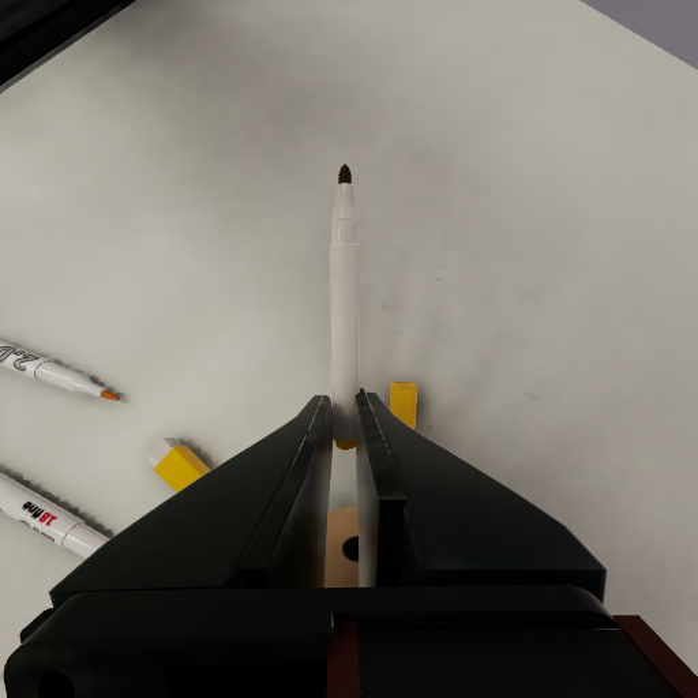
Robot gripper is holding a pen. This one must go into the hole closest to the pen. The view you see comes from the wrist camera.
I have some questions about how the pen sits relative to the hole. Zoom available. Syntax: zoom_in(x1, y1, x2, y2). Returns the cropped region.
zoom_in(200, 300, 490, 590)
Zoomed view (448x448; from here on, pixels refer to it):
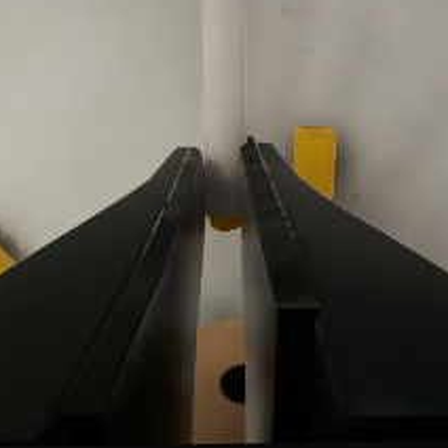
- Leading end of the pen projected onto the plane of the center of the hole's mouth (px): [228, 355]
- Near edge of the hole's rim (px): [244, 402]
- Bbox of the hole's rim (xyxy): [222, 366, 266, 402]
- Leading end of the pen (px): [225, 224]
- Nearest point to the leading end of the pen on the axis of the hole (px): [242, 244]
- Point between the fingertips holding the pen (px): [225, 210]
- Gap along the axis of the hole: 34.6 mm
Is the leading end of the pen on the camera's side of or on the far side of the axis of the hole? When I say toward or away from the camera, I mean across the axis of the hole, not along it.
Far side
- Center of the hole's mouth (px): [244, 383]
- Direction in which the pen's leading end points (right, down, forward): [0.00, 0.97, 0.26]
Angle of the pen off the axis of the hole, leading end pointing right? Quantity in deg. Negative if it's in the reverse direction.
-0.8
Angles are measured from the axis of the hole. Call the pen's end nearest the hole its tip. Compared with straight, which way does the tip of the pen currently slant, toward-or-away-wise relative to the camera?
Away from the camera
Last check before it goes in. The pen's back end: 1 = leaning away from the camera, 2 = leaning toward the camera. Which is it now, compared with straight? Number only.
2
